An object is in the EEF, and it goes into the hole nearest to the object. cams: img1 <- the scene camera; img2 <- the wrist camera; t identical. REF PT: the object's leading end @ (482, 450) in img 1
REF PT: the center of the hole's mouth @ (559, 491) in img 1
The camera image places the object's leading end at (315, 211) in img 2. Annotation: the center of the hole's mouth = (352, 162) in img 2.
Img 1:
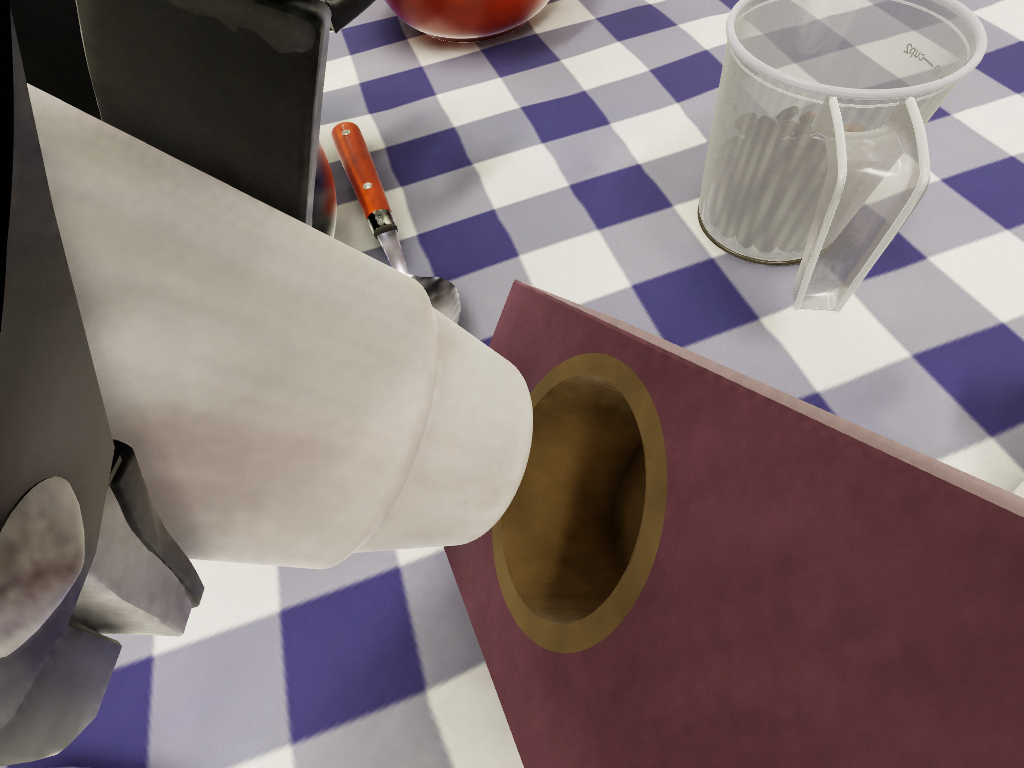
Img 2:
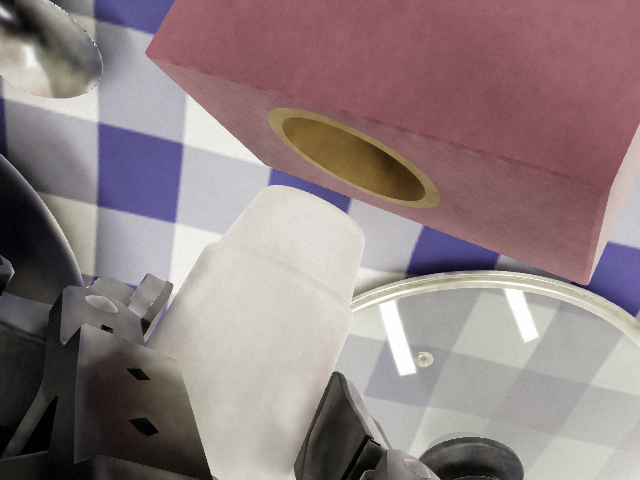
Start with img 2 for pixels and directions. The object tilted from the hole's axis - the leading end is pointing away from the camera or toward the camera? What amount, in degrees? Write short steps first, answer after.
Leading end at (315, 211)
50 mm back along its center line: (221, 399)
If it were straight, that would be at (220, 394)
The difference has a component of 6.0 px toward the camera
At about 0.98 px/mm, that's 6.0 / 0.98 = 6.1 mm
Its tail end leans asin(6.1 / 50) = 7° that way, so its leading end points away from the camera
So: Away, 7°

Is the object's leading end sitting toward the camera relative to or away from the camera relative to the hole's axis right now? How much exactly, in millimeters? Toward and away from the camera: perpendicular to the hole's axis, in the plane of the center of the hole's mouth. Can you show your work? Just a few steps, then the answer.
Img 2: leading end at (315, 211), hole at (352, 162)
Img 1: leading end at (482, 450), hole at (559, 491)
Let g be the gap along the axis, d the offset away from img 2's camera, and s the offset to the right in img 2
s ≈ -2.4 mm
In img 2 it looks 14.9 mm out along the axis: 0.96 g + 0.27 d = 14.9
In img 1 it looks -3.9 mm across the axis (down is positive): 0.56 d + 0.83 s = -3.9
Solving: g = 16.5 mm, d = -3.4 mm
So: Toward, 3.4 mm

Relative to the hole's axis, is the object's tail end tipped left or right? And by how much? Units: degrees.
Right, 1°
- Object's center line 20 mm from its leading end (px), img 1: (360, 415)
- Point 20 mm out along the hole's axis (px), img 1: (453, 471)
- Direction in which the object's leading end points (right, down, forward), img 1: [0.80, 0.31, 0.52]
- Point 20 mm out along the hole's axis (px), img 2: (317, 230)
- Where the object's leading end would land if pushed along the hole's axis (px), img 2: (345, 154)
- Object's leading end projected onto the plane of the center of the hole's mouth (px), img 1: (568, 468)

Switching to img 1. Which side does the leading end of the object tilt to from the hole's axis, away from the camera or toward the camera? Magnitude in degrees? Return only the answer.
Away, 6°

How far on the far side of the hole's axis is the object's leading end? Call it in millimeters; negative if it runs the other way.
-1.3

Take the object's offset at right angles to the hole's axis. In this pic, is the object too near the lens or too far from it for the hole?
Too near
